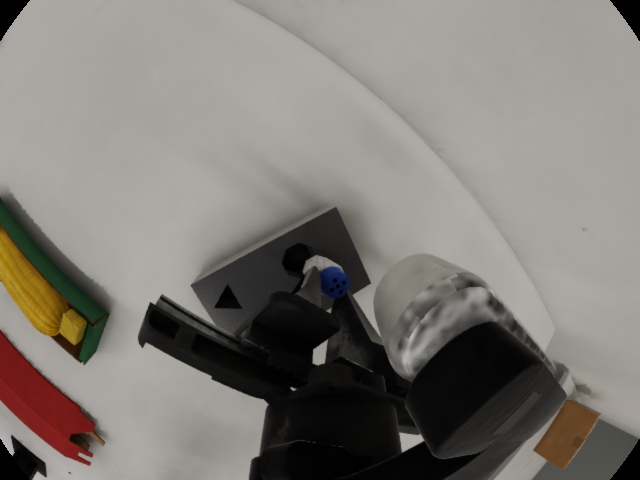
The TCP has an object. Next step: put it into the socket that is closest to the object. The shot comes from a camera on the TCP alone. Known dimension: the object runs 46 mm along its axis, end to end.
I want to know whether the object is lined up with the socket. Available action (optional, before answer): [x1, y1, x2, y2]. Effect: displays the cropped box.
[260, 210, 360, 310]
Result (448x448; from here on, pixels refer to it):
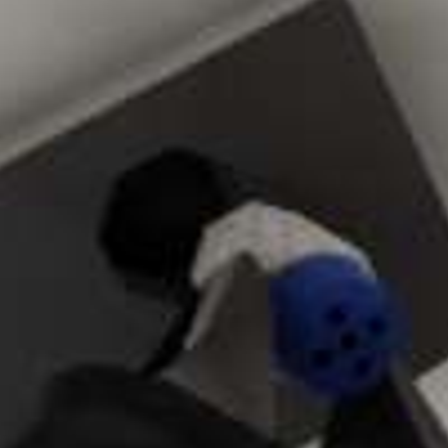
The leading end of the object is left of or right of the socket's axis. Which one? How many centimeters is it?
Right, 1.17 cm
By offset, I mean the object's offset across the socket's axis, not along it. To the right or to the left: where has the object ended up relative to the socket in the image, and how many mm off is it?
To the right, 11.7 mm
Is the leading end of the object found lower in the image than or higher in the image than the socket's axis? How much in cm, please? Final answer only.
Lower, 0.57 cm
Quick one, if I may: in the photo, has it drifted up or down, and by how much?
Down, 5.7 mm
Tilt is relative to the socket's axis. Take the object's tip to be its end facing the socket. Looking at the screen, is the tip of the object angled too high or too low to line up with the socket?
Too high
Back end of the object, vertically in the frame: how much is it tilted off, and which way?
2°, down
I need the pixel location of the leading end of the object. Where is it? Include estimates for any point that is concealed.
(253, 265)
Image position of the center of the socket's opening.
(179, 228)
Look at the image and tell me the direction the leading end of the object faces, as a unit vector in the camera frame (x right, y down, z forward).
[-0.31, -0.13, 0.94]
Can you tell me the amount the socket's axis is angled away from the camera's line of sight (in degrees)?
15°
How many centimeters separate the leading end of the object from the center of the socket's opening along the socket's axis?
Unclear at this size: probably 0.30 to 2.50 cm. A closer look would help.
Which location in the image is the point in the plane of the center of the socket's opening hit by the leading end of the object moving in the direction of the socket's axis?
(241, 256)
